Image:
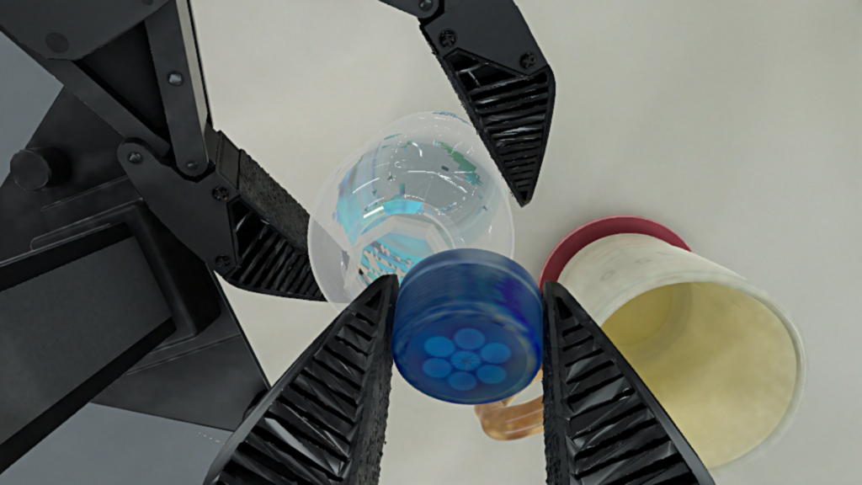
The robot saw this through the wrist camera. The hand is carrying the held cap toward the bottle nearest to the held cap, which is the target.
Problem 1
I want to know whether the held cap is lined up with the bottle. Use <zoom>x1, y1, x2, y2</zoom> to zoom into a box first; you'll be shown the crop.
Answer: <zoom>250, 55, 680, 485</zoom>
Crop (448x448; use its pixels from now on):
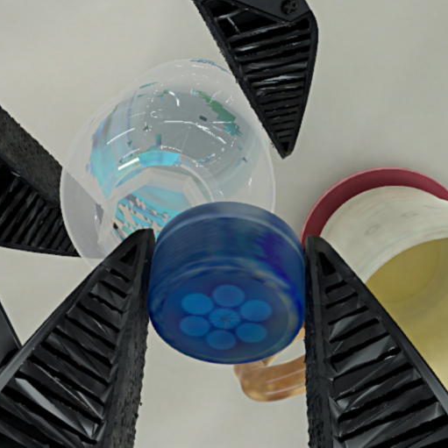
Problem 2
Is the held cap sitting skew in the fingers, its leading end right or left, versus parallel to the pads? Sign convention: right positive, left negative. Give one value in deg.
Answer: 0
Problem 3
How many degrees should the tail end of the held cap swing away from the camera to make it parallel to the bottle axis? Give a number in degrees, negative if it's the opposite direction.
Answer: -25
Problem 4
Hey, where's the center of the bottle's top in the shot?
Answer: [154, 234]
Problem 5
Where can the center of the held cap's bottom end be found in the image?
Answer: [228, 258]
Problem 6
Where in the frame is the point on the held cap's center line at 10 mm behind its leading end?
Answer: [226, 293]
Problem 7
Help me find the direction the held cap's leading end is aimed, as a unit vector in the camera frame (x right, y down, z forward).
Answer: [0.09, -0.62, 0.78]
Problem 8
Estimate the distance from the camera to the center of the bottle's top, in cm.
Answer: 14.3 cm
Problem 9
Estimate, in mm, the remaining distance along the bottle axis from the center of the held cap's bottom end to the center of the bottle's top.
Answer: 7.6 mm
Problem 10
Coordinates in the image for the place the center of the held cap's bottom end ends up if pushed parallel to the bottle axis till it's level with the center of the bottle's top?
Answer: [227, 246]
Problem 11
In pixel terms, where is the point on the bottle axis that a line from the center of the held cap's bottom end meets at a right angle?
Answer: [150, 244]
